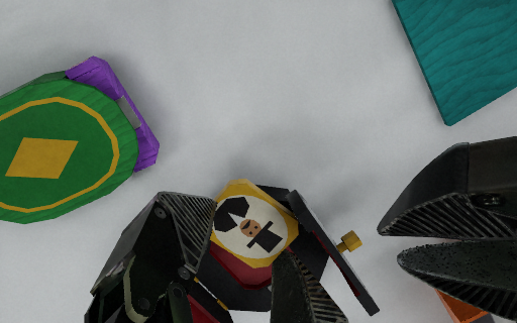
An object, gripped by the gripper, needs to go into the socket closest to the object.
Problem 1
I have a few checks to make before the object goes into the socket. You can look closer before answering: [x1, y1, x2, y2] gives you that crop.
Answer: [40, 23, 340, 323]
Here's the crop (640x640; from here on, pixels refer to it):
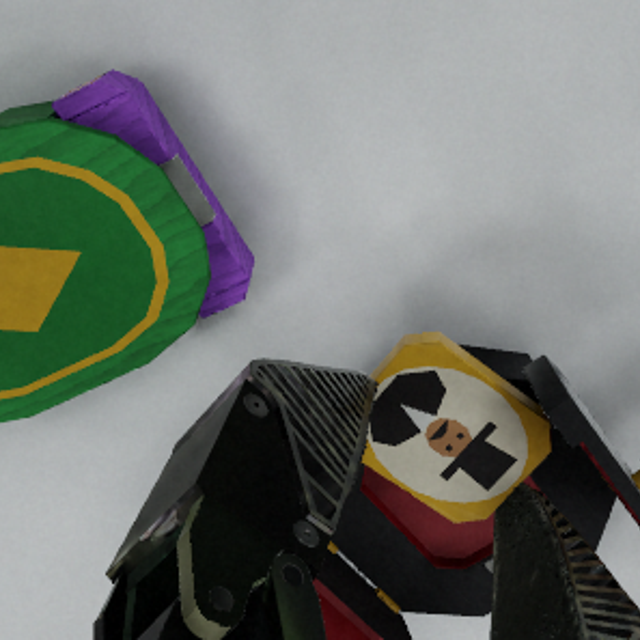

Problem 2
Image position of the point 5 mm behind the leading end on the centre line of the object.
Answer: x=446, y=432

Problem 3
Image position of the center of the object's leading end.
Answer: x=446, y=423

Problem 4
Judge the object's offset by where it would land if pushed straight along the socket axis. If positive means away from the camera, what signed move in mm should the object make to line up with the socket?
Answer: +29.4 mm

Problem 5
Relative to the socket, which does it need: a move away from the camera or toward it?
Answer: away

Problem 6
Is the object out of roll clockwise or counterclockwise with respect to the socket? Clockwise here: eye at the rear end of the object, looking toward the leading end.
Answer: counterclockwise

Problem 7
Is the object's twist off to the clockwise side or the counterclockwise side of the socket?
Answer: counterclockwise

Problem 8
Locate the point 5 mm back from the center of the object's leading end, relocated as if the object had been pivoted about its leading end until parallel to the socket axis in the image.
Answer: x=448, y=435

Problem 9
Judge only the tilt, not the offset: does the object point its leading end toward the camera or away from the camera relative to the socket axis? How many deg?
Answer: away, 8 degrees

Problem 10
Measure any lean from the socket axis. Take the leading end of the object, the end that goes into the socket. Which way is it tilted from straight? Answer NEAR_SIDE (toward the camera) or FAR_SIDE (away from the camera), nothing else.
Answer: FAR_SIDE

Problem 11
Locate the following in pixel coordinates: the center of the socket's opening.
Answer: x=457, y=497

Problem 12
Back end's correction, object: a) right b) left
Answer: a

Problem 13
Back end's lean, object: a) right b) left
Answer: b

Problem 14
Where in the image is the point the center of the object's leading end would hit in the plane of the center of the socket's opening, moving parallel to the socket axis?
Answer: x=444, y=413

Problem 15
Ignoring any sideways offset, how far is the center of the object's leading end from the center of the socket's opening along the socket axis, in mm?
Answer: 4.3 mm
